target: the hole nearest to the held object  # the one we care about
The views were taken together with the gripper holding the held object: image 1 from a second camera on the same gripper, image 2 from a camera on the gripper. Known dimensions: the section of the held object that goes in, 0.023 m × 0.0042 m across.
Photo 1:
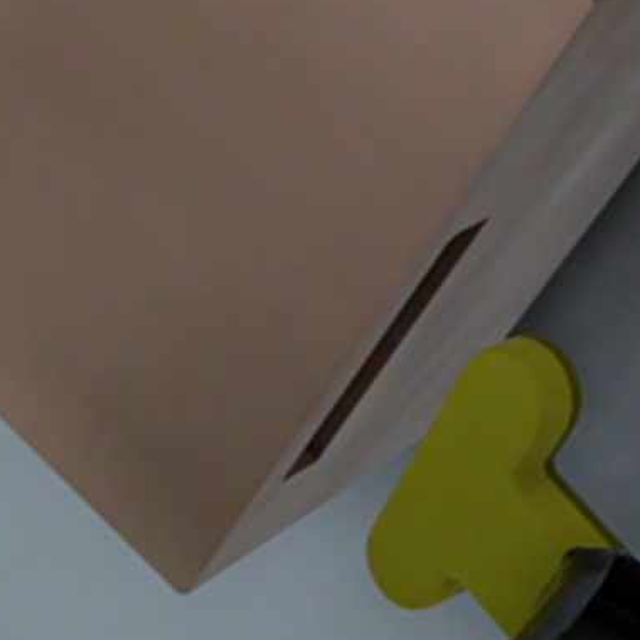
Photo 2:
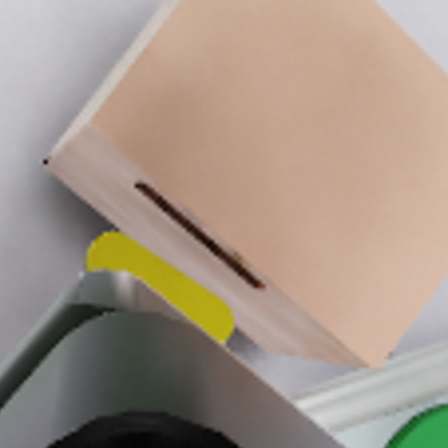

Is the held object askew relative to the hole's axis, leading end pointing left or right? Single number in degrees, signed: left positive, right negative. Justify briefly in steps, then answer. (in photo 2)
Leading end at x=174, y=270
10 mm back along its center line: x=138, y=328
If it were straight, that would be at x=132, y=327
The difference has a component of 5.2 px right
At about 7.25 px/mm, that's 5.2 / 7.25 = 0.7 mm
Its tail end leans asin(0.7 / 10) = 4° that way, so its leading end points left
Answer: 4
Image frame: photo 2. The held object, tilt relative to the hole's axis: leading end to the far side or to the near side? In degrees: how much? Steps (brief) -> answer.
If it were straight, the held object would be seen about 78° from end-on
It's seen about 67° from end-on
Its tail end leans 78 - 67 = 11° to the near side, so its leading end points to the far side
Answer: far side, 11 deg
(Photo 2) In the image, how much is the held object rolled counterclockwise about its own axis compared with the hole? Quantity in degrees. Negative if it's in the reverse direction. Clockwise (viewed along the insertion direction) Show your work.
Across its leading end, its midline runs from x=112, y=225 to x=235, y=313
Matched to the hole, that would run from x=115, y=223 to x=231, y=315
So it's rolled about 7° counterclockwise
Answer: 7
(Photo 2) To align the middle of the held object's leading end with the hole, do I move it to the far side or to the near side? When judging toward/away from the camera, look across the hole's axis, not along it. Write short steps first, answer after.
Photo 2: leading end at x=174, y=270, hole at x=201, y=237
Photo 1: leading end at x=430, y=437, hole at x=379, y=356
Let g be the gap along the axis, d the offset away from photo 2's camera, and s the offset to the right in photo 2
s ≈ -0.3 mm
In photo 2 it looks 5.8 mm out along the axis: 0.97 g + 0.25 d = 5.8
In photo 1 it looks 1.7 mm across the axis (down is positive): -0.73 d - 0.69 s = 1.7
Solving: g = 6.5 mm, d = -2.0 mm
Answer: far side
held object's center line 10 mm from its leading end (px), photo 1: x=527, y=547
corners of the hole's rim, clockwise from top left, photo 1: x=452, y=235, x=490, y=216, x=317, y=460, x=278, y=485
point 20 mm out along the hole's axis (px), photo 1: x=599, y=560
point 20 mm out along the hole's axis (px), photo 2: x=118, y=350
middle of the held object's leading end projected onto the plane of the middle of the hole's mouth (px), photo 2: x=202, y=233
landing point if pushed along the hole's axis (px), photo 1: x=360, y=372
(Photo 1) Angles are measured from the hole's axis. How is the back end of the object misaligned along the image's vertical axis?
Tilted down
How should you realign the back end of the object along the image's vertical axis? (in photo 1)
Tilt it up
